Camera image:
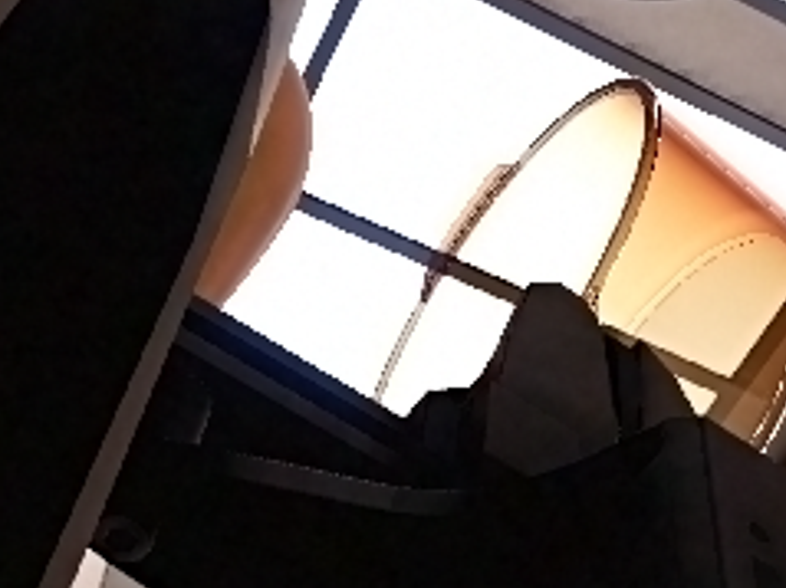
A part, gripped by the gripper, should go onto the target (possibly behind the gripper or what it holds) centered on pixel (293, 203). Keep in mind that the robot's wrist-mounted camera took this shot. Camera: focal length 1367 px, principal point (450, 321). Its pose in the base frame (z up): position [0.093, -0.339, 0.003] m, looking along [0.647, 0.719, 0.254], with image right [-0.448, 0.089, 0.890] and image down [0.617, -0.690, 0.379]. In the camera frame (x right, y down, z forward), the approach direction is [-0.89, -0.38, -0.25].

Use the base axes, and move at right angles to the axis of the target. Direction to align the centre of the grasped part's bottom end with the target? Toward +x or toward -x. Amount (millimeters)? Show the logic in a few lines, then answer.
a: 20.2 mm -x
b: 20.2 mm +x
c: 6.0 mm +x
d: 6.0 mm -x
Move toward the bottom of the picture ≈ -0.6 mm, along [0.76, -0.64, 0.00]
Move further from the camera ≈ 10.1 mm, along [0.64, 0.76, 0.00]
x: -0.6 × 0.76 + 10.1 × 0.64 = 6.0 mm
Final answer: c
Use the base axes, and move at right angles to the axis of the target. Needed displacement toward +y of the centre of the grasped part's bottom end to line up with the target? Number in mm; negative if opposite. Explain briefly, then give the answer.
Move toward the bottom of the picture ≈ -0.6 mm, along [0.76, -0.64, 0.00]
Move further from the camera ≈ 10.1 mm, along [0.64, 0.76, 0.00]
y: -0.6 × -0.64 + 10.1 × 0.76 = 8.1 mm
Final answer: +8.1
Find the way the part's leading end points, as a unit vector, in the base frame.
[-0.11, 0.10, -0.99]
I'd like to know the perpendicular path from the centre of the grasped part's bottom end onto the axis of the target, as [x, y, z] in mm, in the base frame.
[6.0, 8.2, 0.0]
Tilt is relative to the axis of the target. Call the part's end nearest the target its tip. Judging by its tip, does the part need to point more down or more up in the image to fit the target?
down
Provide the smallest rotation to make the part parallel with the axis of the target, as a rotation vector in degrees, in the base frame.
[-6, -6, 0]
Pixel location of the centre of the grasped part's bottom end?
(489, 293)
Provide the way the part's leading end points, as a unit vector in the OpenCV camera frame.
[-0.82, -0.51, -0.25]
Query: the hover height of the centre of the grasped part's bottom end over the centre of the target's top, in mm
34.3
